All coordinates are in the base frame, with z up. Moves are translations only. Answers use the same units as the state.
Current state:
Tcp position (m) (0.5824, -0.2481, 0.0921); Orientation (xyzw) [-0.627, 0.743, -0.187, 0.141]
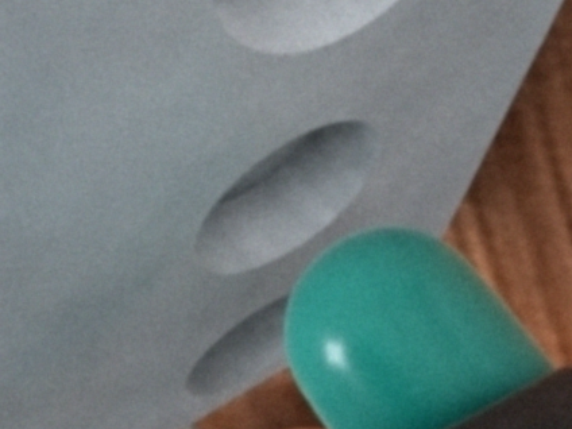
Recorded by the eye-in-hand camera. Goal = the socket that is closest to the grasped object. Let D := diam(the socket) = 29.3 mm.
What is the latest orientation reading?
[-0.627, 0.743, -0.187, 0.141]
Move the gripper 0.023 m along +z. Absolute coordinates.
(0.5824, -0.2481, 0.1151)
